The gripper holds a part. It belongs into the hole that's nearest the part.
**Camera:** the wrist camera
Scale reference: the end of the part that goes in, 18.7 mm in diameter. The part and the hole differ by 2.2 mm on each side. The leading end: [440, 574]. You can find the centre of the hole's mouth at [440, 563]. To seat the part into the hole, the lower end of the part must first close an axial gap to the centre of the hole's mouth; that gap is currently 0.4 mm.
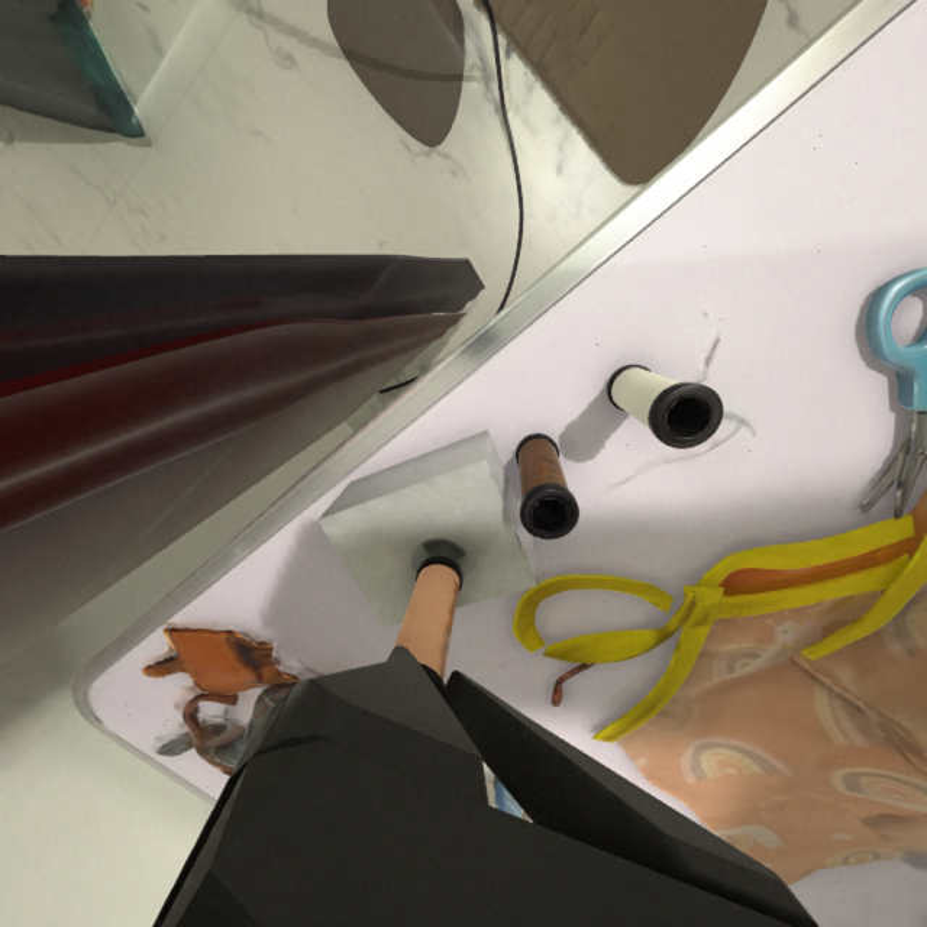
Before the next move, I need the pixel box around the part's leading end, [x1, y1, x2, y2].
[417, 554, 463, 593]
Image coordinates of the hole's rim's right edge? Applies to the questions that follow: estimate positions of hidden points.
[468, 570]
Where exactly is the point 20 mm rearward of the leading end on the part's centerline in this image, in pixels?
[432, 610]
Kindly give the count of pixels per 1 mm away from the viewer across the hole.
2.1
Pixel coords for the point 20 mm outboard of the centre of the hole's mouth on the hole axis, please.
[432, 598]
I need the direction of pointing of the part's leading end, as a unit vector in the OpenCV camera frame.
[0.08, -0.36, 0.93]
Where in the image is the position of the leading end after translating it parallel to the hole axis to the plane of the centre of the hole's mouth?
[440, 573]
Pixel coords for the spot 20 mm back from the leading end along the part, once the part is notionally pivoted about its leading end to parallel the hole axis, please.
[432, 610]
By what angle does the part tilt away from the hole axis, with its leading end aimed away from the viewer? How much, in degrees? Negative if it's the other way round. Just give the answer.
1
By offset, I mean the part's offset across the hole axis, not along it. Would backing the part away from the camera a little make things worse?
Yes
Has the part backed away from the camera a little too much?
Yes
